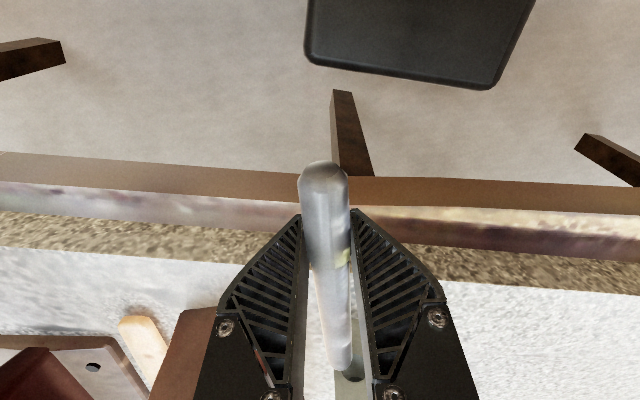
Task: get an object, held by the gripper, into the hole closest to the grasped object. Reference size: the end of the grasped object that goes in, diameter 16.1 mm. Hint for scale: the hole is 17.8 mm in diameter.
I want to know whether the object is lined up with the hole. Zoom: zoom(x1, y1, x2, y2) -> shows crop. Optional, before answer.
zoom(280, 290, 390, 400)
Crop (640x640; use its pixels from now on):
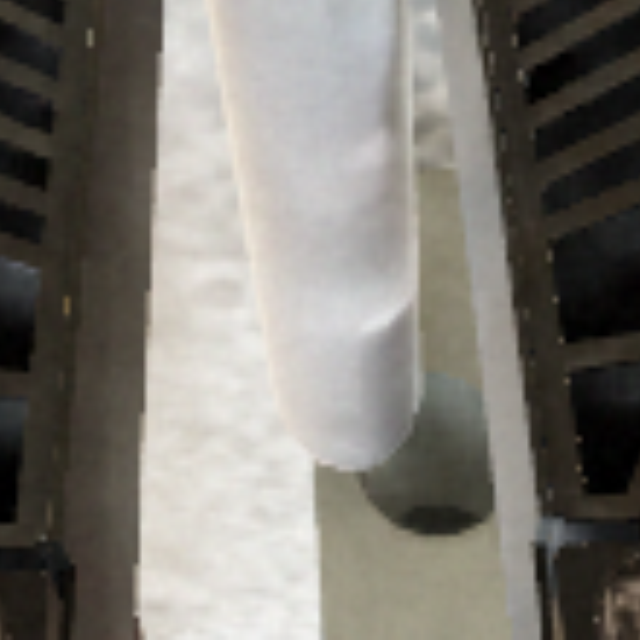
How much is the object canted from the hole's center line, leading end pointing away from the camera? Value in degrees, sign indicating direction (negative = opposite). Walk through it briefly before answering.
If it were straight, the object would be seen about 28° from end-on
It's seen about 24° from end-on
Its tail end leans 28 - 24 = 4° closer to the camera, so its leading end points farther from the camera
Answer: 4
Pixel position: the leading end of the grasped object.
[348, 402]
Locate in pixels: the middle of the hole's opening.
[433, 452]
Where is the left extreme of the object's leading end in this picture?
[280, 405]
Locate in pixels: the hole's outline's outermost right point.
[514, 447]
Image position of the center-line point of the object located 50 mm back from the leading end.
[324, 150]
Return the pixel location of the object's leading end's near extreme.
[353, 474]
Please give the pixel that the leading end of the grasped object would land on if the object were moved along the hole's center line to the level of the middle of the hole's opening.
[354, 457]
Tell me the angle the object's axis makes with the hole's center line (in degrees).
4°
